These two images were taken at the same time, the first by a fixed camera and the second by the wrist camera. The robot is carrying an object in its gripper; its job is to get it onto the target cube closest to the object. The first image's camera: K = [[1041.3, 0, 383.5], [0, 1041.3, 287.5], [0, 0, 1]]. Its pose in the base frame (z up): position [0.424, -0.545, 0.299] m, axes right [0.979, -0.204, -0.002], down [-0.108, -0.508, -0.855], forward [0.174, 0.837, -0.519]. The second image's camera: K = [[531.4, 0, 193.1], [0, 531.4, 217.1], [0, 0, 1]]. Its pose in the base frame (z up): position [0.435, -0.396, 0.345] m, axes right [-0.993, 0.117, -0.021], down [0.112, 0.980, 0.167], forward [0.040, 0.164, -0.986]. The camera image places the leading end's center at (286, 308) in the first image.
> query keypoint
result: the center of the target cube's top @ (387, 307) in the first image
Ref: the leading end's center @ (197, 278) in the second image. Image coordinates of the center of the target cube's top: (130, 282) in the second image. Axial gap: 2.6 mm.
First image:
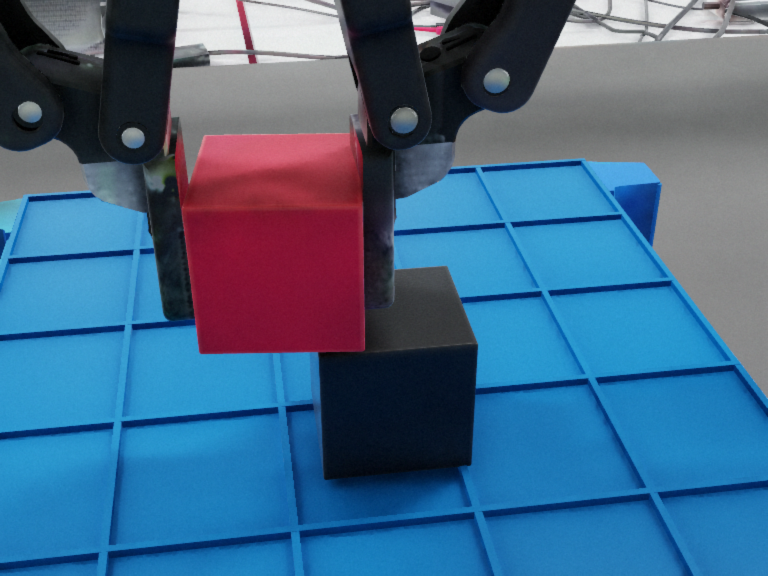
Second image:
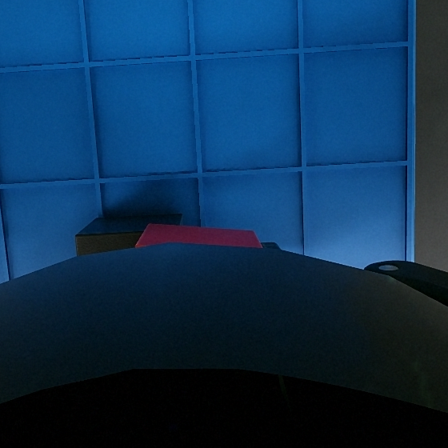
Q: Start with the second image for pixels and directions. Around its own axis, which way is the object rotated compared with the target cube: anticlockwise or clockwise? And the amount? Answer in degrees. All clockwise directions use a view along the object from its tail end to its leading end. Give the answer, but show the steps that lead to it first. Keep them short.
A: Across its leading end, its midline runs from (145, 274) to (250, 281)
Matched to the target cube, that would run from (145, 280) to (250, 275)
So it's rolled about 7° clockwise
Answer: 7° clockwise
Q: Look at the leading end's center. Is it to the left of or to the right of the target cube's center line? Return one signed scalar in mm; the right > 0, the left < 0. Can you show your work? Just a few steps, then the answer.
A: Leading end at (197, 278), target cube at (130, 282)
Gap along the axis ≈ 2.6 mm
Pushed straight on, it lands at (197, 276)
Its miss has a component of 63.6 px to the right
Scale that way ≈ 2.95 px/mm
Offset = 63.6 / 2.95 = 21.6 mm
Answer: 21.6
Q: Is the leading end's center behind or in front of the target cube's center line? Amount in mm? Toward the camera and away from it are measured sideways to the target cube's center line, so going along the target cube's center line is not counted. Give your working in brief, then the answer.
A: The second image: leading end at (197, 278), target cube at (130, 282)
The first image: leading end at (286, 308), target cube at (387, 307)
Let g be the gap along the axis, d the offset away from the second image's camera, and s the offset to the right in the second image
s ≈ 21.6 mm
In the second image it looks -10.8 mm out along the axis: 0.32 g + 0.93 d - 0.18 s = -10.8
In the first image it looks -0.2 mm out along the axis: 0.84 g + 0.53 d + 0.09 s = -0.2
Solving: g = 2.7 mm, d = -8.4 mm
Answer: 8.4 mm in front
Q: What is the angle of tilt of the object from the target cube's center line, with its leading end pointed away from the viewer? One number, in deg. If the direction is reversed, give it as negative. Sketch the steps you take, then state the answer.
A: Leading end at (197, 278)
10 mm back along its center line: (197, 286)
If it were straight, that would be at (197, 287)
The difference has a component of 0.4 px toward the viewer
At about 3.07 px/mm, that's 0.4 / 3.07 = 0.1 mm
Its tail end leans asin(0.1 / 10) = 1° that way, so its leading end points away from the viewer
Answer: 1
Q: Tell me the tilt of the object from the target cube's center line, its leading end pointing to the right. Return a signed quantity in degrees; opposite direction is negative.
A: 0
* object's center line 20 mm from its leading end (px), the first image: (281, 230)
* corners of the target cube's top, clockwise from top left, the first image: (304, 274), (448, 264), (479, 344), (318, 357)
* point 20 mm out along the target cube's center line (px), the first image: (387, 230)
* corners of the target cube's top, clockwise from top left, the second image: (73, 234), (178, 229), (184, 329), (83, 334)
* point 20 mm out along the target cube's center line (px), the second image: (120, 301)
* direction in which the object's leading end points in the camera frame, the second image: [0.02, -0.15, 0.99]
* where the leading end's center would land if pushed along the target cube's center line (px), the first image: (287, 318)
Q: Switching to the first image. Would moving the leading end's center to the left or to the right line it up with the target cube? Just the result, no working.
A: right
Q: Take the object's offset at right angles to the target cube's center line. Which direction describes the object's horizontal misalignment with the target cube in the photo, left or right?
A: Left
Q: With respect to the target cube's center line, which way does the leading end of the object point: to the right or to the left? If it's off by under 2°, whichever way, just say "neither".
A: neither
